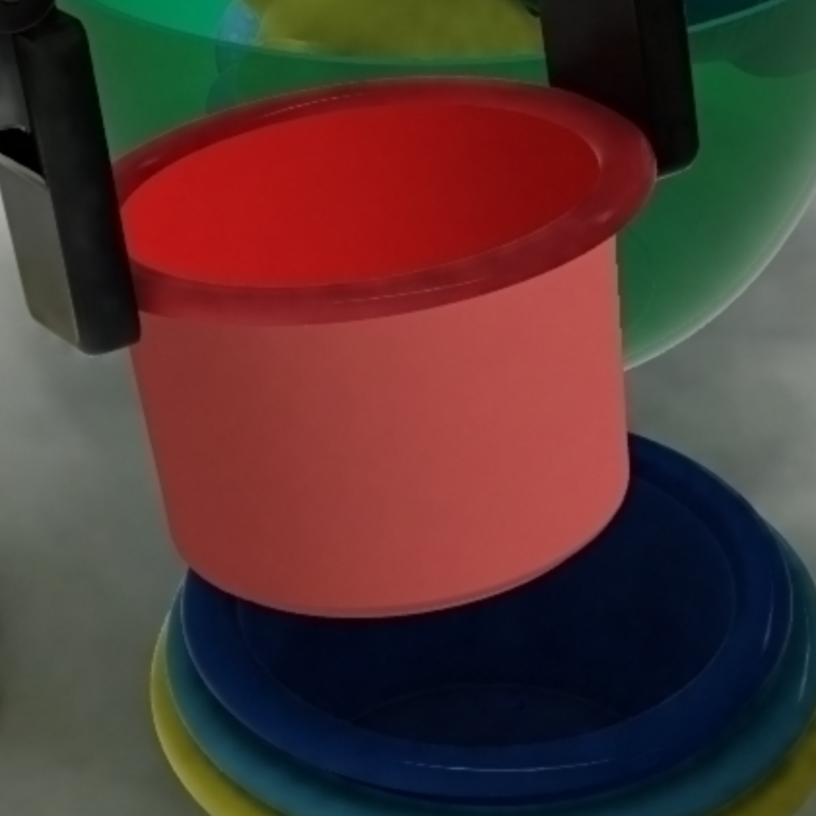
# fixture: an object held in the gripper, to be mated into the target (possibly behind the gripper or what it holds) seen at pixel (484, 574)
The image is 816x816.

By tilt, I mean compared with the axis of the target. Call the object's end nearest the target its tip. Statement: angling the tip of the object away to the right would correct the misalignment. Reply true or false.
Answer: false

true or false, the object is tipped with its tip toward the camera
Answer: true

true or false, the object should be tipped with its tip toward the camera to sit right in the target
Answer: false

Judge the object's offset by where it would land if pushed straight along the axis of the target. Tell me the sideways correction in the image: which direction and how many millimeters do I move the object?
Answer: Right, 10.0 mm

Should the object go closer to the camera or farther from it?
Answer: Closer
